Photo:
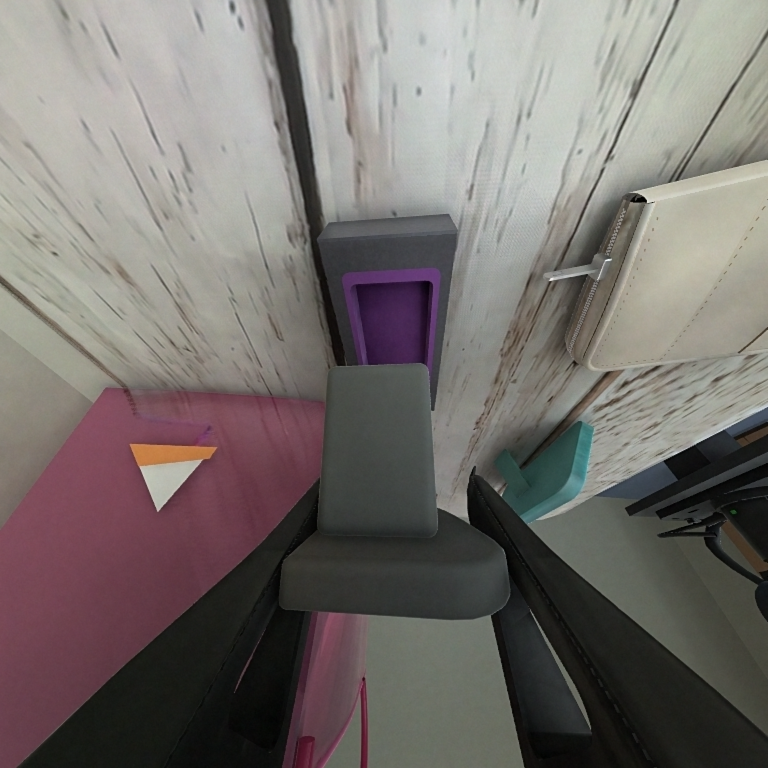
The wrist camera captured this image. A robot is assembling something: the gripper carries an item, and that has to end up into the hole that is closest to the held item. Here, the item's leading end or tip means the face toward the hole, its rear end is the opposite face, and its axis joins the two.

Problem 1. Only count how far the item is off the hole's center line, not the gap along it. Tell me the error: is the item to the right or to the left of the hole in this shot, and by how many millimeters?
To the left, 3 millimeters

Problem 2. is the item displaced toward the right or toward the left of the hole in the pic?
toward the left

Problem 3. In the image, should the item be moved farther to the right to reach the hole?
Yes

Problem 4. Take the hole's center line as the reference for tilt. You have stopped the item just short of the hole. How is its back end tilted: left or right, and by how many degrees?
Right, 3°

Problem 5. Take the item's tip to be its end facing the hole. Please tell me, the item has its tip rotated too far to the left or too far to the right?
Too far to the left.

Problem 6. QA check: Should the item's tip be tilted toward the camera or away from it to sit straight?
The tip should be tilted 27° away from the camera.

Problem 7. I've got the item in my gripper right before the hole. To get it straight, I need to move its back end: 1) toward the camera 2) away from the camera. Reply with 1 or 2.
1

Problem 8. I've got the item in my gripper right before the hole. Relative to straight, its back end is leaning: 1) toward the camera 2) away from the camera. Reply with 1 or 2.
2
